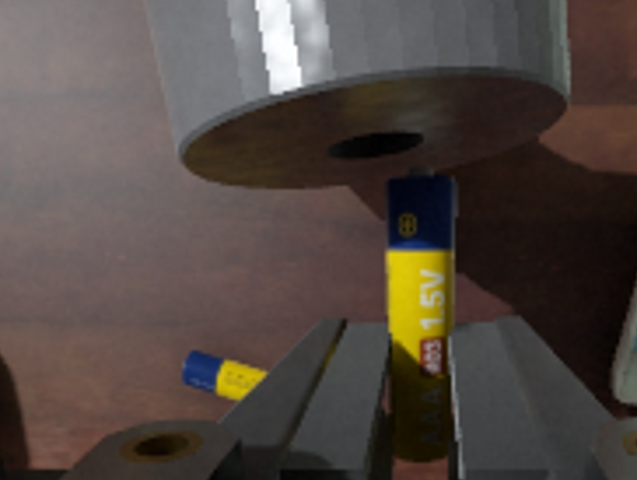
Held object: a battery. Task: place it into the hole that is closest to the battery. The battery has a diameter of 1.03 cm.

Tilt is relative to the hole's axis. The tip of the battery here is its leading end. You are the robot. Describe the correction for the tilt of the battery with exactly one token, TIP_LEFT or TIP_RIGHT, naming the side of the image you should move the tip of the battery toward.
TIP_LEFT

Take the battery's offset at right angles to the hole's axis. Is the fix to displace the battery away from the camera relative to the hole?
No

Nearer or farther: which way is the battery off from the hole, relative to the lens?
Farther

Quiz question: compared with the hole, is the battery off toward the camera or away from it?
Away from it

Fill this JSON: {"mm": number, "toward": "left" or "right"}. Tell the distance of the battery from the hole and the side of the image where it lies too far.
{"mm": 6, "toward": "right"}

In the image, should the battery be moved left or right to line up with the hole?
Left

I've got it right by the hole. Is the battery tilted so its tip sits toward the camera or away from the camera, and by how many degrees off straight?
Tip toward the camera, 7°

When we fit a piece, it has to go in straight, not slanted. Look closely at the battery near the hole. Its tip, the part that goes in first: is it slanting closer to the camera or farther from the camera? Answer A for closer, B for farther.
A
